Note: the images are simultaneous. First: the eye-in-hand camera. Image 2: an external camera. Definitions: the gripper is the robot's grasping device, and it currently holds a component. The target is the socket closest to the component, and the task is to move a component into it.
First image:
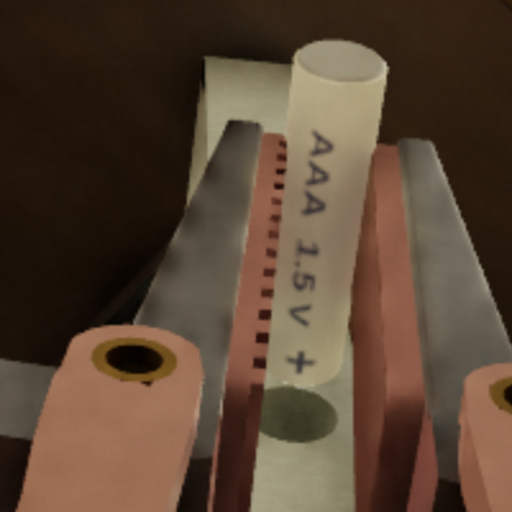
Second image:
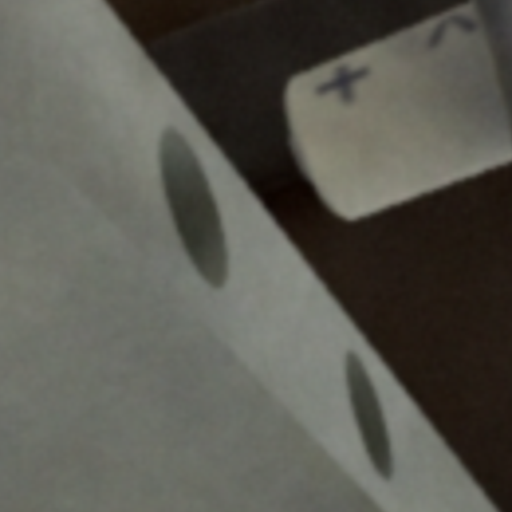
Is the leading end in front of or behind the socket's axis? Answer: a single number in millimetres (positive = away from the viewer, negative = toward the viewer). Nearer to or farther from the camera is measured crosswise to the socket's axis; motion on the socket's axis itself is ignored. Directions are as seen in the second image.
-1
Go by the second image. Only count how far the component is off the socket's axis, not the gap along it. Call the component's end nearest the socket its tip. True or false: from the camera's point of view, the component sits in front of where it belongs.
True
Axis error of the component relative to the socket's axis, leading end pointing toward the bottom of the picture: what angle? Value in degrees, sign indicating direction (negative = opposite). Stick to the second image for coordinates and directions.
+4
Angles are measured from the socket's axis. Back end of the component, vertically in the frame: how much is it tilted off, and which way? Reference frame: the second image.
4°, up
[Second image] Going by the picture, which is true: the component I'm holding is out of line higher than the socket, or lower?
higher
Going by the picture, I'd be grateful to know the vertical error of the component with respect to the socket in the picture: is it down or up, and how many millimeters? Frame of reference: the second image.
Up, 1 mm
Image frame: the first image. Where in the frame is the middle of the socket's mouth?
(291, 414)
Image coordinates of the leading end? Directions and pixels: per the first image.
(299, 368)
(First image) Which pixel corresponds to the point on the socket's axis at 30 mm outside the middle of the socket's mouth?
(324, 216)
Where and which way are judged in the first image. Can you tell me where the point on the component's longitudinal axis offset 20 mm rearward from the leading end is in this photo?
(316, 239)
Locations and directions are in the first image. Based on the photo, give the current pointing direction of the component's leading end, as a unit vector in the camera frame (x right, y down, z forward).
[-0.12, 0.93, 0.35]
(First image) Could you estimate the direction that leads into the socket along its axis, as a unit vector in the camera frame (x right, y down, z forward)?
[-0.14, 0.95, 0.28]
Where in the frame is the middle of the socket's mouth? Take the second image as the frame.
(194, 207)
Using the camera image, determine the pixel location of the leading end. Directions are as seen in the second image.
(301, 157)
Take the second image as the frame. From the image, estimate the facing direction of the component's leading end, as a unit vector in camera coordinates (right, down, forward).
[-0.82, 0.36, 0.45]
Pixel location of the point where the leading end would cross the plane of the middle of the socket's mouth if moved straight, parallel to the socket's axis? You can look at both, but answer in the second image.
(185, 194)
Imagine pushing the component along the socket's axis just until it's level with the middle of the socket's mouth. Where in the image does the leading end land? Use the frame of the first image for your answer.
(290, 420)
